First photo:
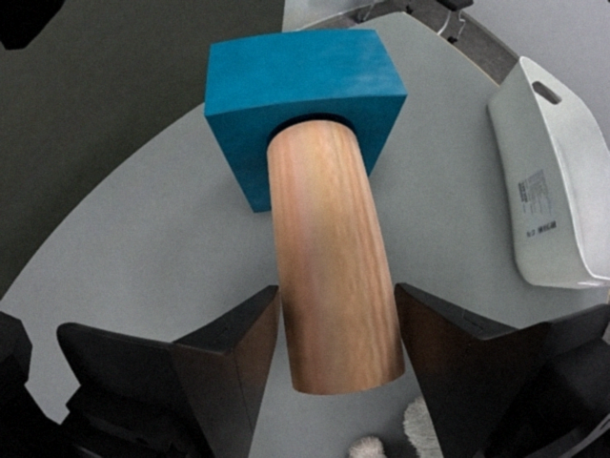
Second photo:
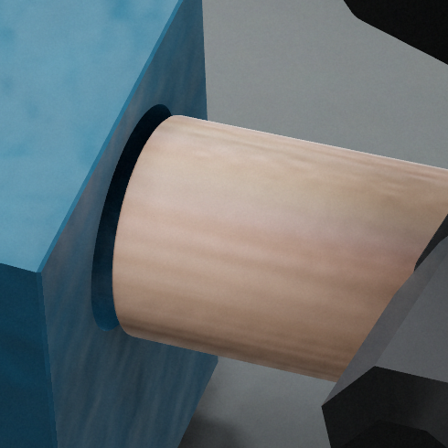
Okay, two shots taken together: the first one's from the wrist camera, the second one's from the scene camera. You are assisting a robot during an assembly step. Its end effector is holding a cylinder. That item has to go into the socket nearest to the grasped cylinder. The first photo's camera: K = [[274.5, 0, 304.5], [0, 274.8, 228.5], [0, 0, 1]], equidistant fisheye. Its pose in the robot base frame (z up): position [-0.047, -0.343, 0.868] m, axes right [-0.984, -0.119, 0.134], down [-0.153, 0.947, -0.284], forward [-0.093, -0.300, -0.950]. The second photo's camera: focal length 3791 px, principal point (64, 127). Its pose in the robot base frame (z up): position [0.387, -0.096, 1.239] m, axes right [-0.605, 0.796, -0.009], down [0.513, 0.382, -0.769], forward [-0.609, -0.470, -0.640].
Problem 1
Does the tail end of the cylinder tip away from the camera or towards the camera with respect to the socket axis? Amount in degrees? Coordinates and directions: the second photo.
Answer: towards, 4°

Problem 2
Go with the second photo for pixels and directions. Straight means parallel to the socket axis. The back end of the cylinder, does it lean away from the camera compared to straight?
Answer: No

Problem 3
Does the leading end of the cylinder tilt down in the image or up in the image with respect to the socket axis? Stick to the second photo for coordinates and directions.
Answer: down
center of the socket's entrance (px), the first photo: (311, 142)
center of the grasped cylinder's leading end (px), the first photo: (312, 150)
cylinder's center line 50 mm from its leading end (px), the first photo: (329, 251)
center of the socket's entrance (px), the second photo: (134, 217)
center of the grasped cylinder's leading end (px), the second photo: (155, 225)
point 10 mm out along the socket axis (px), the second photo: (182, 230)
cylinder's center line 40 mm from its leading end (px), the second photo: (351, 267)
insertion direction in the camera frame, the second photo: [-0.93, -0.23, 0.29]
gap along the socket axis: 4.6 mm
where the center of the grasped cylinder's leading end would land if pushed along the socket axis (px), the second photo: (133, 219)
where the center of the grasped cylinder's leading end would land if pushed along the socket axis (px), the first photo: (311, 142)
